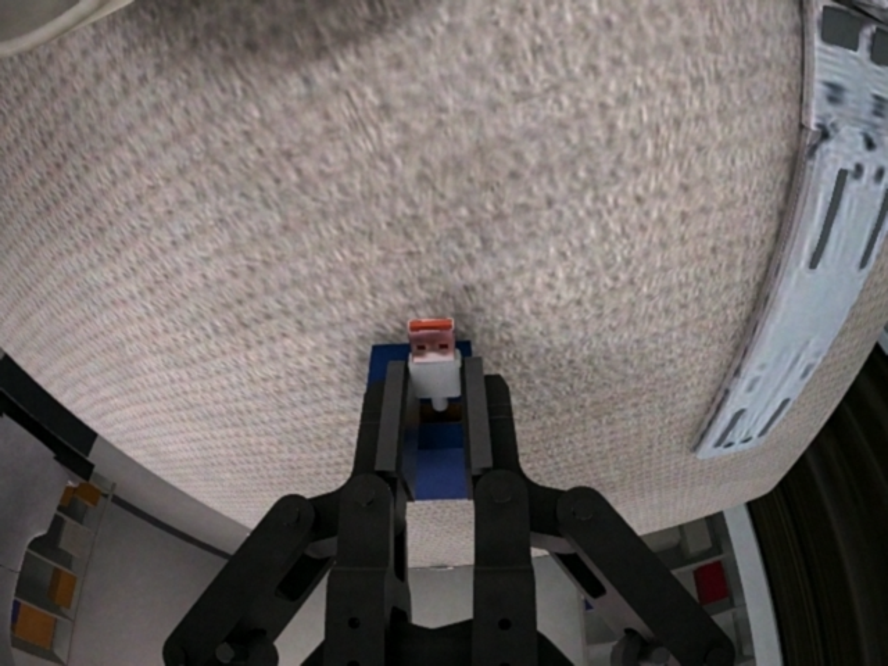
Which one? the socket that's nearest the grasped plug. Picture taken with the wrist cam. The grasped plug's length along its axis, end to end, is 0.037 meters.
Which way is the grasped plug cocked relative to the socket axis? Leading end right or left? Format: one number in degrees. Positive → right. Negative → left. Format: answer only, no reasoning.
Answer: 1
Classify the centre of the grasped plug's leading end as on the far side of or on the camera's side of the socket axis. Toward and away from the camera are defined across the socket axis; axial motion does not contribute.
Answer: Camera's side
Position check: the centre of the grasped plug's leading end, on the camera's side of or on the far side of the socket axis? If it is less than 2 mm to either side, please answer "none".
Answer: none
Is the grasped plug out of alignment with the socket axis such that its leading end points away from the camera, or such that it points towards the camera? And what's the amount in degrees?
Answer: 0°
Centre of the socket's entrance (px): [439, 413]
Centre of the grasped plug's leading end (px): [440, 405]
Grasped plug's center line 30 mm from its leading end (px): [432, 343]
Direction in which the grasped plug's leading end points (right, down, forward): [0.06, 0.70, 0.71]
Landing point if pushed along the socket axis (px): [441, 416]
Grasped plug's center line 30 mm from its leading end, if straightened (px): [434, 343]
